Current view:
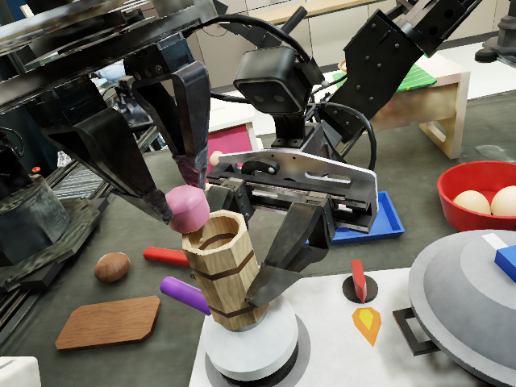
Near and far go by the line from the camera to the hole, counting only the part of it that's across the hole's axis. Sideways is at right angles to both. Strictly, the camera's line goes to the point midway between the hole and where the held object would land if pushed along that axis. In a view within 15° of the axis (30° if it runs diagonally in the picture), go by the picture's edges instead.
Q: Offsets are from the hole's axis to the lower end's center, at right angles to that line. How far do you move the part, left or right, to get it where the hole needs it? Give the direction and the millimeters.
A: 11 mm right
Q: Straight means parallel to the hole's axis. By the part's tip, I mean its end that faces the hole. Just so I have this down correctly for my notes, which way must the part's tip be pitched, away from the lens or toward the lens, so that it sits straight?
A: Toward
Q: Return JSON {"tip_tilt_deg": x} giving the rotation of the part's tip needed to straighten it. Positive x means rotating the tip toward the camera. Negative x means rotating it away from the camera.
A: {"tip_tilt_deg": 4}
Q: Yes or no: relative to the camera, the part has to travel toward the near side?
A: Yes
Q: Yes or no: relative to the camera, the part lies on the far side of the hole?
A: Yes
